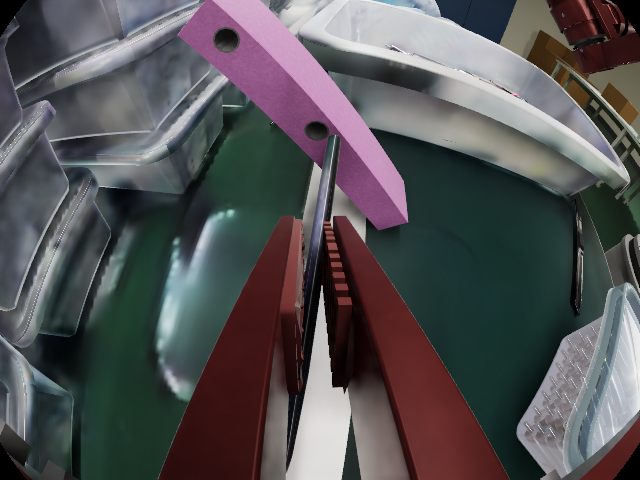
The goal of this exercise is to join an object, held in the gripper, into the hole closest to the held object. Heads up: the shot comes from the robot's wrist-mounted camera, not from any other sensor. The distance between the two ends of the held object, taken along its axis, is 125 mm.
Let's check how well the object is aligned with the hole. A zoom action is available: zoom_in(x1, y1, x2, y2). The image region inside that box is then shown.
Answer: zoom_in(290, 90, 390, 190)
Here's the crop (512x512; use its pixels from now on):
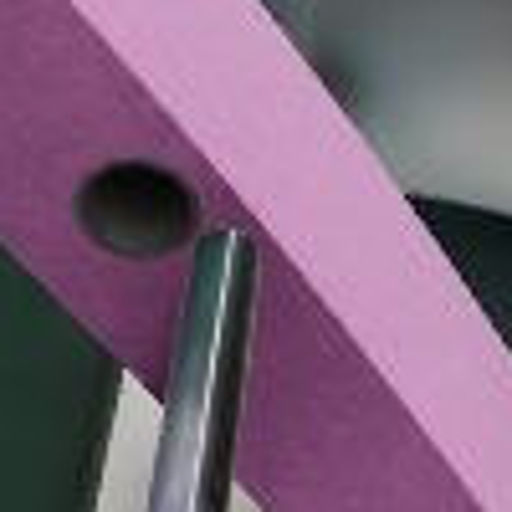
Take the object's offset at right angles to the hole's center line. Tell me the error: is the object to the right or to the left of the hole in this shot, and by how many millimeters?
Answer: To the right, 7.7 millimeters
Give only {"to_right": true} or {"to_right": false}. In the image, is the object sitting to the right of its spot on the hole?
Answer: {"to_right": true}
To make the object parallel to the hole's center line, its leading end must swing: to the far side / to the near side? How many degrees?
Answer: Far side, 9 degrees
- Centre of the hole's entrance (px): x=137, y=209
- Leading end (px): x=228, y=243
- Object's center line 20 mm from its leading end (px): x=198, y=442
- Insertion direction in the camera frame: [0.11, -0.86, 0.50]
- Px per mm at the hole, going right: 12.2
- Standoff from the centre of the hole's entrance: 3.2 mm
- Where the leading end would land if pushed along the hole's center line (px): x=231, y=221
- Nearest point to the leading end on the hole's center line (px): x=132, y=232
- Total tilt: 10 degrees
